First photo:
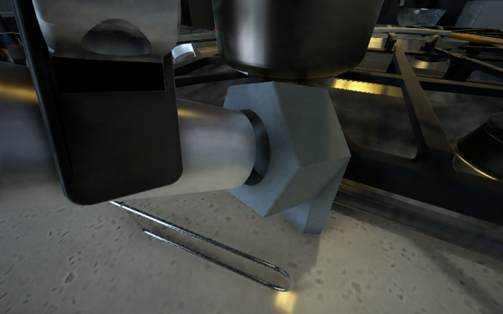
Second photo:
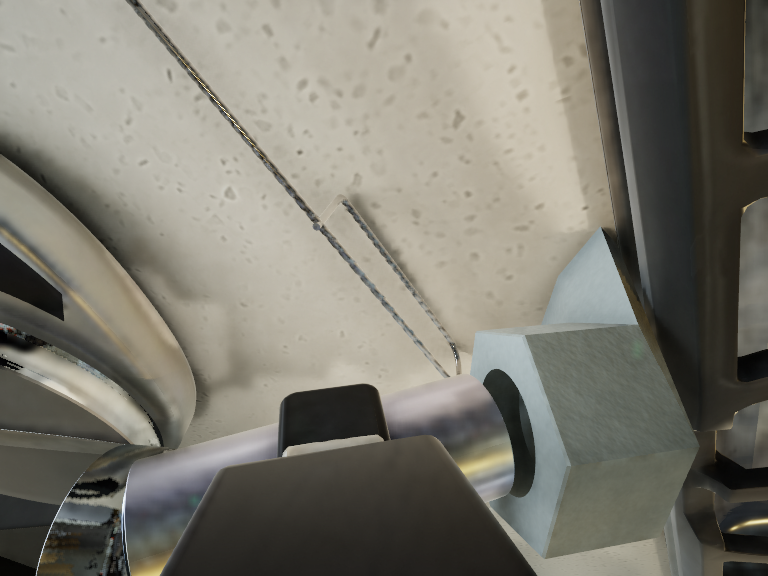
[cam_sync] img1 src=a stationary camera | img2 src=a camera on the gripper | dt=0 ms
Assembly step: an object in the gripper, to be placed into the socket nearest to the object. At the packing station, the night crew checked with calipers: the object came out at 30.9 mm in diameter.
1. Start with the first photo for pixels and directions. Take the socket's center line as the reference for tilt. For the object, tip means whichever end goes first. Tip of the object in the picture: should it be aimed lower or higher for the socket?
higher
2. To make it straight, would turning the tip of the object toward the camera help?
Yes
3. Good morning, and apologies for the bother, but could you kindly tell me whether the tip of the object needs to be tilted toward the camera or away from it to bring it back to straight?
Toward
